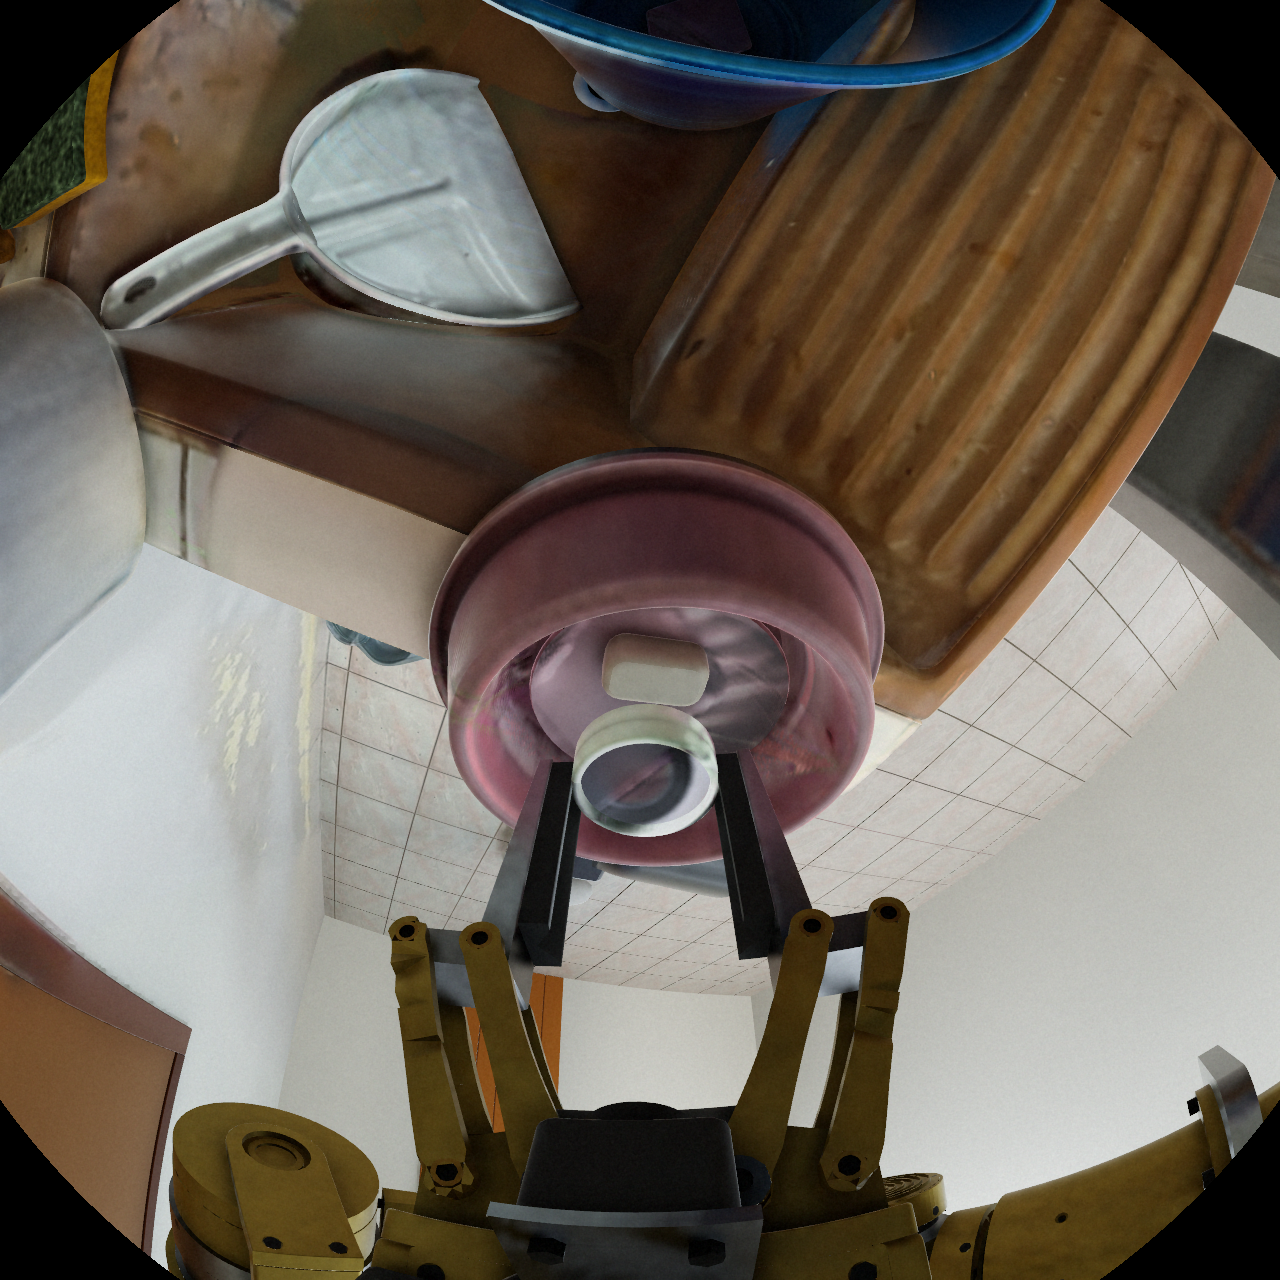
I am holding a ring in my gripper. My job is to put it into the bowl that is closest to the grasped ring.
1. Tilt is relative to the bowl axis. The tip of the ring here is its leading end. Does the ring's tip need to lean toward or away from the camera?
It needs to lean toward the camera.
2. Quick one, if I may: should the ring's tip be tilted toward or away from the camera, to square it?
Toward
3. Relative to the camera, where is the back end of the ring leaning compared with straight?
Toward the camera
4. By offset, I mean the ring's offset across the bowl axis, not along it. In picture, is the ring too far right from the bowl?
No
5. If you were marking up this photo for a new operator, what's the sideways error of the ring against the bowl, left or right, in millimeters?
Left, 7.0 mm
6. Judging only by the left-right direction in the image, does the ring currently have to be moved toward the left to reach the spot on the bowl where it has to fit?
No
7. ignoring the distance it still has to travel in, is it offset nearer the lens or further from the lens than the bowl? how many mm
nearer the lens, 19.1 mm
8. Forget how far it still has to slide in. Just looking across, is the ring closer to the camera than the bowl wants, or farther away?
closer
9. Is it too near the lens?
Yes
